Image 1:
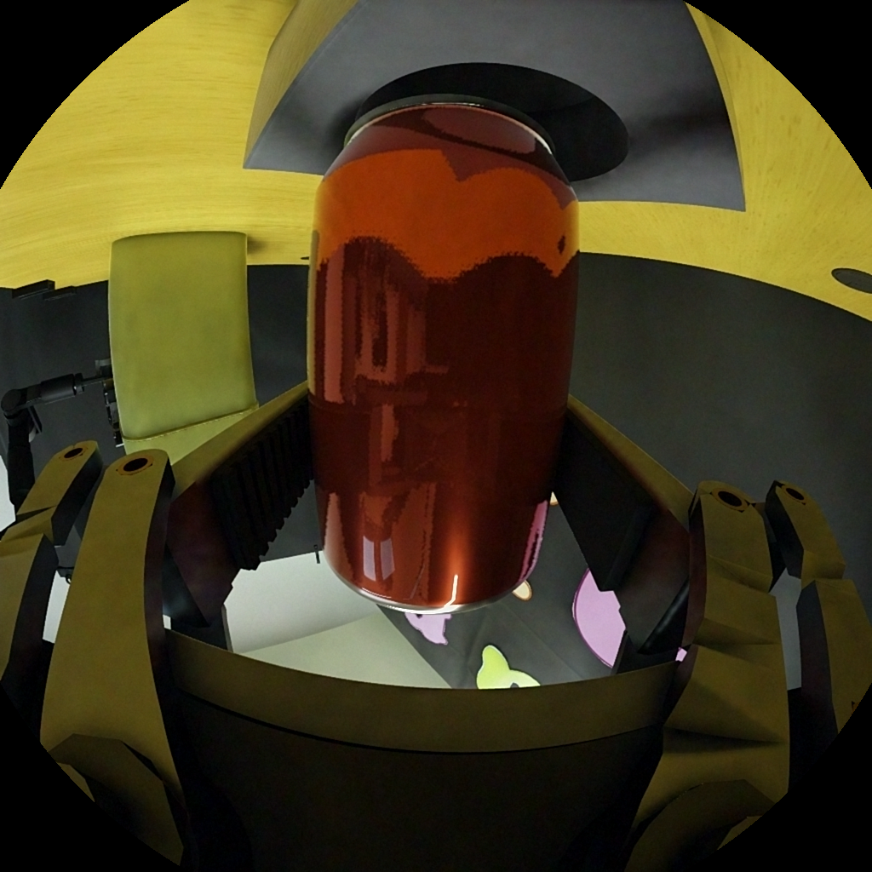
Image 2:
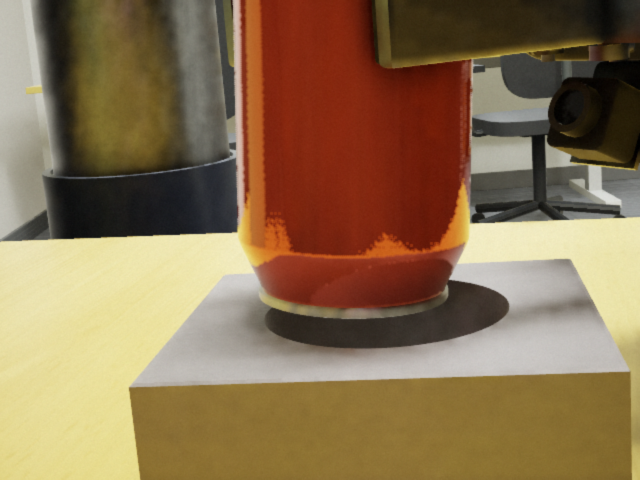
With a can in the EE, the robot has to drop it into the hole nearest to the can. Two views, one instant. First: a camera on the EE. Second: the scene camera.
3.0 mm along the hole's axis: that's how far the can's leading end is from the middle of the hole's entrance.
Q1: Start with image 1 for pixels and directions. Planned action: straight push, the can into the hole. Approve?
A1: No. Tilt the can's rear end 4° farther from the camera, pivoting on its leading end. Move the can 10.5 mm right and 2.9 mm closer to the camera. Then guide it straight in.
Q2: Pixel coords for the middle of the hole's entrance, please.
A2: (492, 140)
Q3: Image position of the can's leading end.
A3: (449, 151)
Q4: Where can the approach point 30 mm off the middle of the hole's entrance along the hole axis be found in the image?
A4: (485, 246)
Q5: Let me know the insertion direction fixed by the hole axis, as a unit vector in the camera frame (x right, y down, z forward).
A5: [0.06, -0.92, -0.38]
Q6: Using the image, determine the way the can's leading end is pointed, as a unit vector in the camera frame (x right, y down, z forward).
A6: [0.05, -0.95, -0.31]
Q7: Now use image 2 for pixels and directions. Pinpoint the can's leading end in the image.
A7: (353, 294)
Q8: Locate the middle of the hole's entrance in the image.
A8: (385, 309)
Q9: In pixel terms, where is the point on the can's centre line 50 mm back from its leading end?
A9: (352, 117)
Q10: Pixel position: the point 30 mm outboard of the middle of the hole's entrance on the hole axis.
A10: (378, 202)
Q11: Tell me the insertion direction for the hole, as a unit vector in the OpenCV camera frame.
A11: [0.08, 0.97, 0.21]
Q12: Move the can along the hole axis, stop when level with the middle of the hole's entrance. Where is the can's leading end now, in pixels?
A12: (354, 304)
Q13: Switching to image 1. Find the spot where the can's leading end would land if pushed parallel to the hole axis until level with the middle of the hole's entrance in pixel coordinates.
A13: (450, 142)
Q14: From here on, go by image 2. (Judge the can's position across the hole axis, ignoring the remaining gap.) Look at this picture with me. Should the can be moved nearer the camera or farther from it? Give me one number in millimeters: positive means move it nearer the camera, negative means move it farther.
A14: +6.5 mm
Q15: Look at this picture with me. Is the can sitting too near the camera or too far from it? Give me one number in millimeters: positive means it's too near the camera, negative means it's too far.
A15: -6.5 mm
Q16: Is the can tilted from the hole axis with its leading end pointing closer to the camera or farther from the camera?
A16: Closer
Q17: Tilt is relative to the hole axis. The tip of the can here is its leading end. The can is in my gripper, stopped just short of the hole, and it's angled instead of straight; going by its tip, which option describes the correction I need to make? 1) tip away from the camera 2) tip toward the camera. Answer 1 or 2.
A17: 1
